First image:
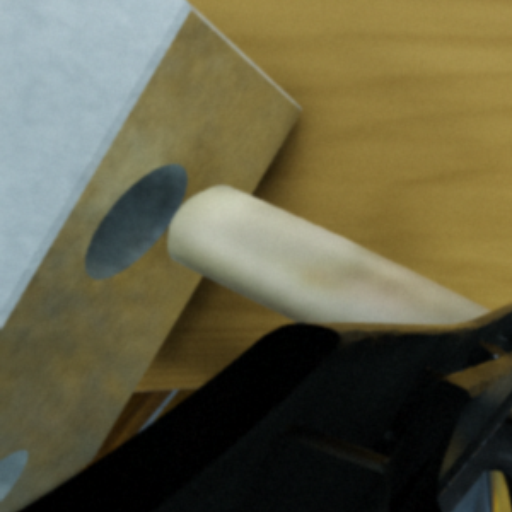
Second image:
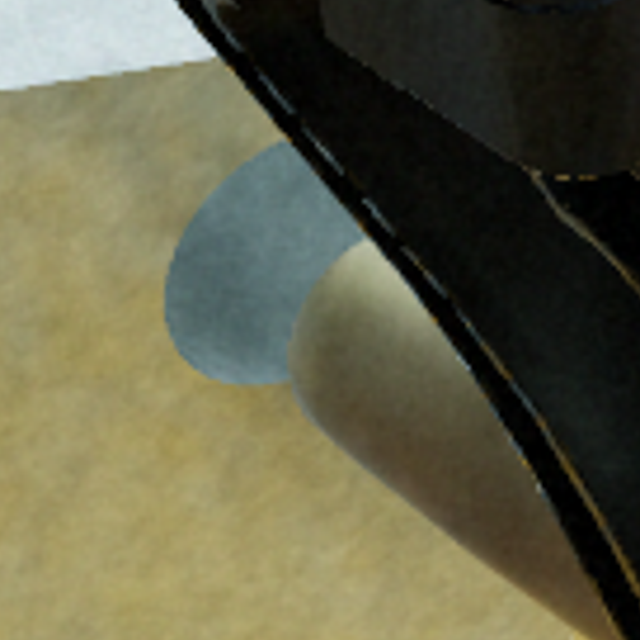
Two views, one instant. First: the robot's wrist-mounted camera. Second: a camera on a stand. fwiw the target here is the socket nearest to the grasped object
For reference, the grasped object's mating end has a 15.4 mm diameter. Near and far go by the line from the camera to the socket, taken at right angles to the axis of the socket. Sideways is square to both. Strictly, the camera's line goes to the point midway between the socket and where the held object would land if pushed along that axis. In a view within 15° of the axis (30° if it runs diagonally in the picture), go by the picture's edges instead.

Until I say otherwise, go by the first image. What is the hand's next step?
Swing the grasped object's back end 12.1 deg farther from the camera, pivoting on its leading end. Move the grasped object 3.4 mm down in the image and 2.0 mm closer to the camera. Then push it straight in.
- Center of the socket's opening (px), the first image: [141, 221]
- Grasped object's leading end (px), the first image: [192, 218]
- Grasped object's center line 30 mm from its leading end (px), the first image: [380, 307]
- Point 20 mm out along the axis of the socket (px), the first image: [290, 287]
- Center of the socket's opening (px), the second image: [301, 255]
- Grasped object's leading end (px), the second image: [363, 323]
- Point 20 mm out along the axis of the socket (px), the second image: [466, 446]
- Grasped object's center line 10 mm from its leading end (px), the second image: [457, 386]
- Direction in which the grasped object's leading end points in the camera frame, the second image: [-0.54, -0.38, 0.75]
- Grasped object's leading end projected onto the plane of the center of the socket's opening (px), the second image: [332, 287]
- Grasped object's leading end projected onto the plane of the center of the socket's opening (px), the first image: [162, 203]
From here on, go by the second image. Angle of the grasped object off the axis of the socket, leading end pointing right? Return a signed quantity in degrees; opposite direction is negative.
-10.0
